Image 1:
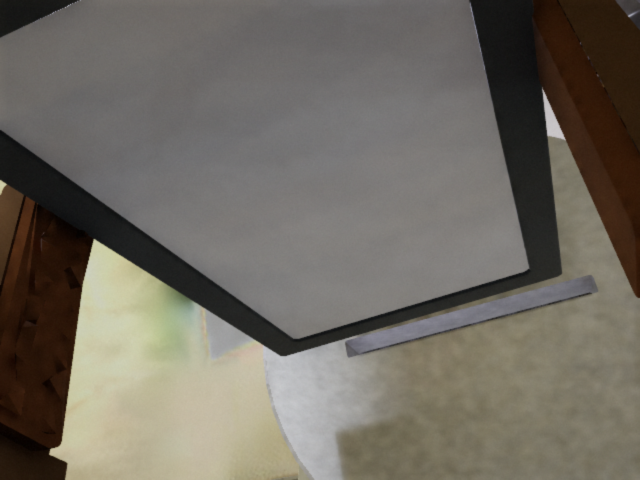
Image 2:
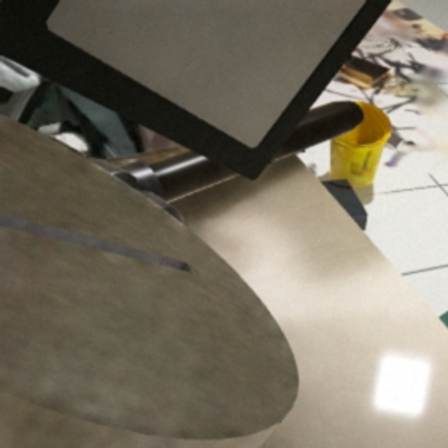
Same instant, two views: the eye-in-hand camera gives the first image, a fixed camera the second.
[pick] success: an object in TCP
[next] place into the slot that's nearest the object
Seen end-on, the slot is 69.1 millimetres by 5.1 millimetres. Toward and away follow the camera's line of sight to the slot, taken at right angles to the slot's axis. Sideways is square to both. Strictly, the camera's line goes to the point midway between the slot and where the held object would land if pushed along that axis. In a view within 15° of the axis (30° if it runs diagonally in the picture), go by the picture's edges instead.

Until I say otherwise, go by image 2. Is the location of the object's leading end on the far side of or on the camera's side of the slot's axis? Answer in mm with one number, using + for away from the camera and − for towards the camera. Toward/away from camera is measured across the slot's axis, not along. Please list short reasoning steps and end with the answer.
Image 2: leading end at [148, 127], slot at [82, 240]
Image 1: leading end at [413, 312], slot at [465, 317]
Let g be the gap along the axis, d the offset away from image 2's camera, and s the offset to the right in image 2
s ≈ -2.2 mm
In image 2 it looks 25.5 mm out along the axis: 0.93 g + 0.37 d = 25.5
In image 1 it looks -9.9 mm across the axis (right is positive): 0.79 d + 0.61 s = -9.9
Solving: g = 31.7 mm, d = -10.8 mm
Answer: -10.8
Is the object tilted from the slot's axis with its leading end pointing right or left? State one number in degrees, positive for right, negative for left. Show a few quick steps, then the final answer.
Leading end at [148, 127]
20 mm back along its center line: [207, 44]
If it were straight, that would be at [208, 44]
The difference has a component of 0.5 px left
At about 5.9 px/mm, that's 0.5 / 5.9 = 0.1 mm
Its rear end leans asin(0.1 / 20) = 0° that way
Answer: 0
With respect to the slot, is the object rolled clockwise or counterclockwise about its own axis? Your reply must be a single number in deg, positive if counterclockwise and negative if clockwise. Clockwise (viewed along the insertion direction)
1
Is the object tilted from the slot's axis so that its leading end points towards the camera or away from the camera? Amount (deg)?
0°
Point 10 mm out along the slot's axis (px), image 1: [459, 305]
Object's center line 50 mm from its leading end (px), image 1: [344, 220]
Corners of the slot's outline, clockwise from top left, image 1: [344, 340], [592, 274], [598, 291], [347, 358]
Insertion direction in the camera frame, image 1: [0.34, 0.40, 0.85]
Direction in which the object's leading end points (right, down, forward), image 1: [0.35, 0.40, 0.85]
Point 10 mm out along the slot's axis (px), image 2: [107, 205]
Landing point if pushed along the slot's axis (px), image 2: [60, 250]
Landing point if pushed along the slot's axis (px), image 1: [439, 349]
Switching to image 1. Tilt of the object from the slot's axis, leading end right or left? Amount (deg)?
0°
